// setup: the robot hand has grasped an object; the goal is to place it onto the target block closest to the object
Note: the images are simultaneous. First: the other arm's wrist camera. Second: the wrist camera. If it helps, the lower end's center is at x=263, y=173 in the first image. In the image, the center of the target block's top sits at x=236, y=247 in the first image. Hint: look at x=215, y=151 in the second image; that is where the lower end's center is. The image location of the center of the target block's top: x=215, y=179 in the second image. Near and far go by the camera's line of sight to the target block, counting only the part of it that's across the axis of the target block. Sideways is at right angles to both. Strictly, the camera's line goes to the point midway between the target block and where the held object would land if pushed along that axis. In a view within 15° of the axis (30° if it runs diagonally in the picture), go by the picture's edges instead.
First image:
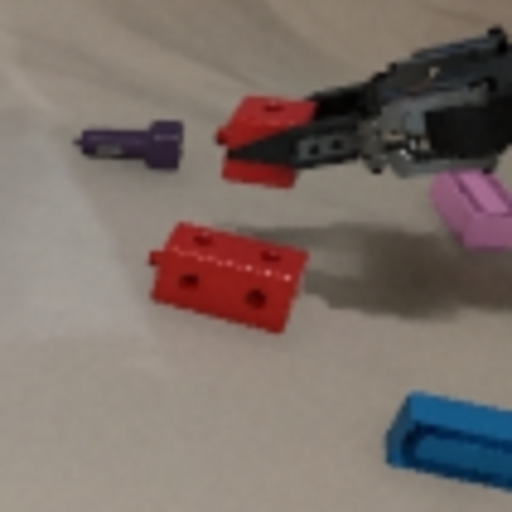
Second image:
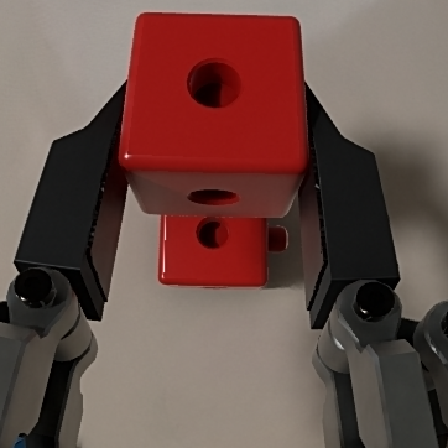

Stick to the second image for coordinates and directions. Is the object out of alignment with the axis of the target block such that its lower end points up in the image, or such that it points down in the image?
Down
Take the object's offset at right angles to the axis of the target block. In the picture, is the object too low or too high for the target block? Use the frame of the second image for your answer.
It's too low in the picture.
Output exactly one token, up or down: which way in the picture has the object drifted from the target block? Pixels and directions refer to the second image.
down
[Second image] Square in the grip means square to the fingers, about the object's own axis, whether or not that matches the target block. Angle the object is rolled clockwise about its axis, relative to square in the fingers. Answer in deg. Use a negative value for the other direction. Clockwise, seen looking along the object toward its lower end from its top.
-1
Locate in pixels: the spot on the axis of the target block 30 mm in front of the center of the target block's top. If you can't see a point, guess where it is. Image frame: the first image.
x=250, y=197
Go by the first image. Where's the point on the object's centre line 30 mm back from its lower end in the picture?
x=272, y=118
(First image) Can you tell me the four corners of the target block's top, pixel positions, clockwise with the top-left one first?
x=179, y=219, x=310, y=251, x=297, y=278, x=163, y=244
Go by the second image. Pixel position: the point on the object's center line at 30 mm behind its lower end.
x=215, y=94
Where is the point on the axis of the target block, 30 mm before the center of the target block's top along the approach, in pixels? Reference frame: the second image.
x=215, y=155
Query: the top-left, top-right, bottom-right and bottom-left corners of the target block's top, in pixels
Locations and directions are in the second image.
x=170, y=82, x=265, y=85, x=267, y=284, x=159, y=281
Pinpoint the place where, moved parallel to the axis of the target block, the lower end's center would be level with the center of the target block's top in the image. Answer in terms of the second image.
x=215, y=188
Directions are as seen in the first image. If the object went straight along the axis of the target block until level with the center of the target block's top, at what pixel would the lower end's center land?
x=242, y=249
